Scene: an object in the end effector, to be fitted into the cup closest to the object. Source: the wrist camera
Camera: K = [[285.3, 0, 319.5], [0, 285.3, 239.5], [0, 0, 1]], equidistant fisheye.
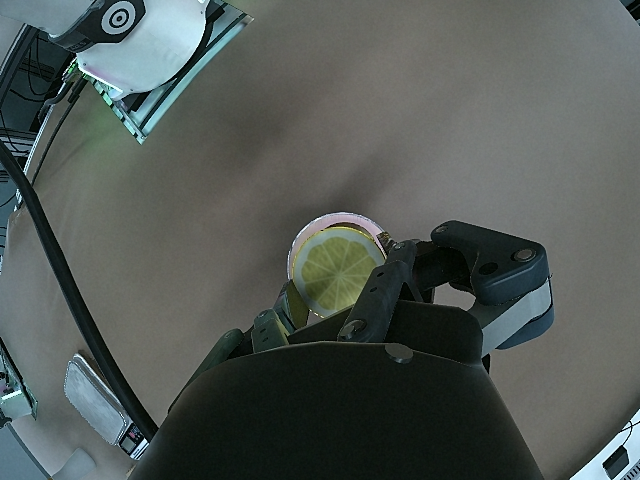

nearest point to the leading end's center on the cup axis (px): (341, 274)
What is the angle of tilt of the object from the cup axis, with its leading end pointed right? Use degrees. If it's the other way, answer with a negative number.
+2.7
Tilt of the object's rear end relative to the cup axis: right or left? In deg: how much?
2.7 deg left
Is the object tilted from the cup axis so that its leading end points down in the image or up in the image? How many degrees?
0.9 deg down
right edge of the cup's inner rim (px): (396, 269)
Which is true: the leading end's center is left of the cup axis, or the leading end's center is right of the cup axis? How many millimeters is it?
0.7 mm left
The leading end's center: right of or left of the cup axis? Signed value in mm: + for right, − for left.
-0.7
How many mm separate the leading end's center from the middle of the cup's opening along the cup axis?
Hard to tell from nearly end-on: roughly 10 to 29 mm. A look from the side would help.
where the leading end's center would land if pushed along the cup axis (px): (341, 268)
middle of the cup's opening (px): (342, 269)
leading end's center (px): (339, 274)
